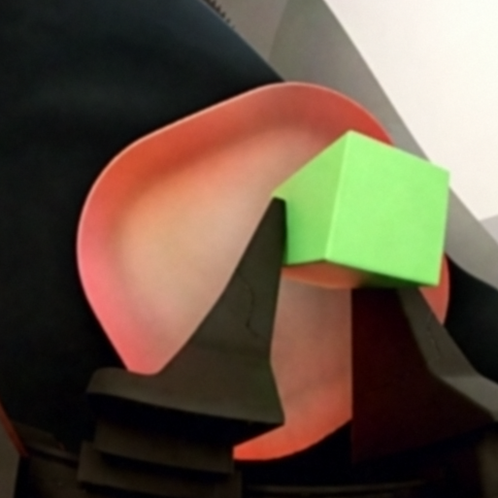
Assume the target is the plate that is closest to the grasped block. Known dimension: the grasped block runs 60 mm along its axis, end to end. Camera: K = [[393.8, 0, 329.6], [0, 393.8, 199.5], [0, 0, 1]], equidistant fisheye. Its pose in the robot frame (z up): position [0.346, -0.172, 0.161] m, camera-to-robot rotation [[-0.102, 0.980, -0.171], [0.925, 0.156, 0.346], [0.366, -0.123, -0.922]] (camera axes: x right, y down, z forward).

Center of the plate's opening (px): [284, 273]
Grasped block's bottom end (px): [301, 240]
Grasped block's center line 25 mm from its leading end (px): [330, 231]
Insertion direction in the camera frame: [-0.37, 0.12, 0.92]
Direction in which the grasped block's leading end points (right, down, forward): [-0.41, 0.20, 0.89]
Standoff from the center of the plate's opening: 6.3 mm
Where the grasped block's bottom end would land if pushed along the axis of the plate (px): [296, 241]
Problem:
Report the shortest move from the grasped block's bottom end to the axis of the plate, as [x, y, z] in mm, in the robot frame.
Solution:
[12.4, -3.2, 0.0]
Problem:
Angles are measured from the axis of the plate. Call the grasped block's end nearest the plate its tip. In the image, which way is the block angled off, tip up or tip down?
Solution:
Tip down
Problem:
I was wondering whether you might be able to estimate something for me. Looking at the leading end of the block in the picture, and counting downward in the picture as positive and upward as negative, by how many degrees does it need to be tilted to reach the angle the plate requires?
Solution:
-5°
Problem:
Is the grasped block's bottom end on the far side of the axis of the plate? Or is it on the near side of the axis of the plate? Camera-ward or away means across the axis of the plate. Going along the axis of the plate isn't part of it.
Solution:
Far side
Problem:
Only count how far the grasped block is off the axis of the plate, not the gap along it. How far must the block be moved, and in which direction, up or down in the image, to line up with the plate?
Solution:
12.2 mm down
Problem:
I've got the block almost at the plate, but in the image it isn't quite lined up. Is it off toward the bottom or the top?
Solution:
top
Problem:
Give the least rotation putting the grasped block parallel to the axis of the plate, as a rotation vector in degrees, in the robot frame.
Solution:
[2, 5, 0]
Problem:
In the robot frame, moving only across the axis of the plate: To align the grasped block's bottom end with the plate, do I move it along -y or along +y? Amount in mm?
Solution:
3.2 mm -y
